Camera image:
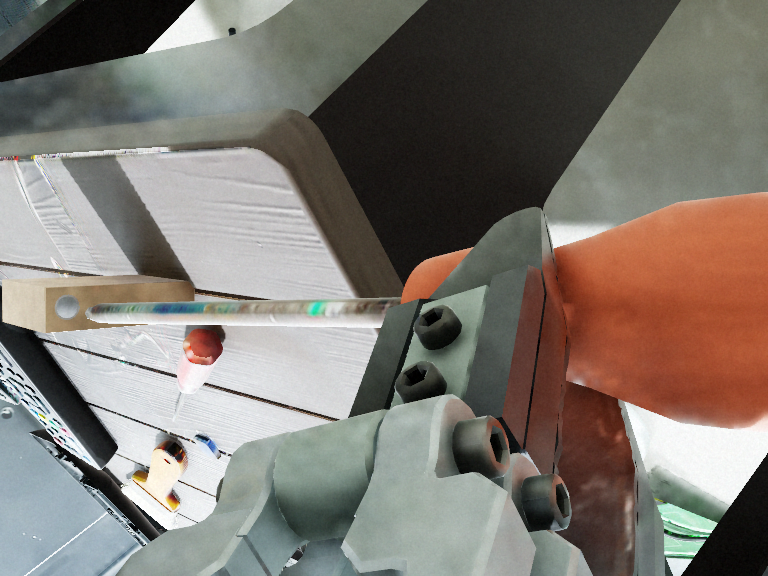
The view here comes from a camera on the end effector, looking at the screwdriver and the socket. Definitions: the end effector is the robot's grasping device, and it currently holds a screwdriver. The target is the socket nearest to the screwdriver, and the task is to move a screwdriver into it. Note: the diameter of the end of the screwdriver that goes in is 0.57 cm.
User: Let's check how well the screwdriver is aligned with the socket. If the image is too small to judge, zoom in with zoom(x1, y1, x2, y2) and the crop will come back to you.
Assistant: zoom(20, 250, 140, 370)
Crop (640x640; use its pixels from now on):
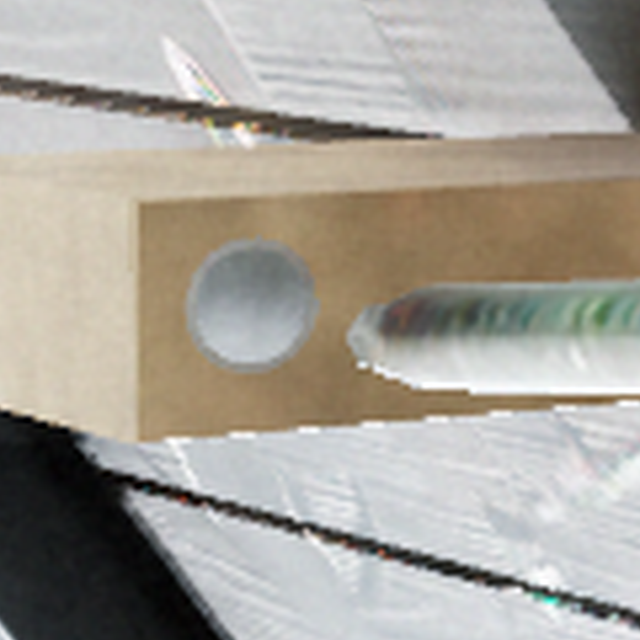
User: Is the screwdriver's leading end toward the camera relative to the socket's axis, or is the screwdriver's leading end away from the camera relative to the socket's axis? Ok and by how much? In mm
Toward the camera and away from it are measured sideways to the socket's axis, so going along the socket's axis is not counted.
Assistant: Away, 2 mm
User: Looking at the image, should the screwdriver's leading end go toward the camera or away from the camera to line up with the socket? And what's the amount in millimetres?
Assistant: Toward, 2 mm
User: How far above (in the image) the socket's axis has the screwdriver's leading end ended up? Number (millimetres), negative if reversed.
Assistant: -1
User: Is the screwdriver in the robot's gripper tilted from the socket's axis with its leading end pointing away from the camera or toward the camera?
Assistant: Away
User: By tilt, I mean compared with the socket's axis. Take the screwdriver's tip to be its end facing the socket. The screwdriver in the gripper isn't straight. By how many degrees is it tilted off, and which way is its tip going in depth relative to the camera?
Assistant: 3°, tip away from the camera
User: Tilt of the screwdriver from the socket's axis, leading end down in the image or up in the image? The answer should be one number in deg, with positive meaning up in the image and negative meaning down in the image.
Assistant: -5
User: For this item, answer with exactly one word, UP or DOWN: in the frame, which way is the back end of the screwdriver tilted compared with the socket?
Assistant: UP
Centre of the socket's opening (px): (252, 305)
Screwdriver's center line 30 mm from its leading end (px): (609, 336)
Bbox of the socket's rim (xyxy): [194, 247, 308, 363]
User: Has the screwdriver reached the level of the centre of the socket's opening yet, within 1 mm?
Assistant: No
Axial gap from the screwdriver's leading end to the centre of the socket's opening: 10 mm
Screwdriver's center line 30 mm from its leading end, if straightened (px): (623, 395)
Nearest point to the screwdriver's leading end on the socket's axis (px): (330, 322)
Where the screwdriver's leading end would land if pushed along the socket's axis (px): (274, 319)
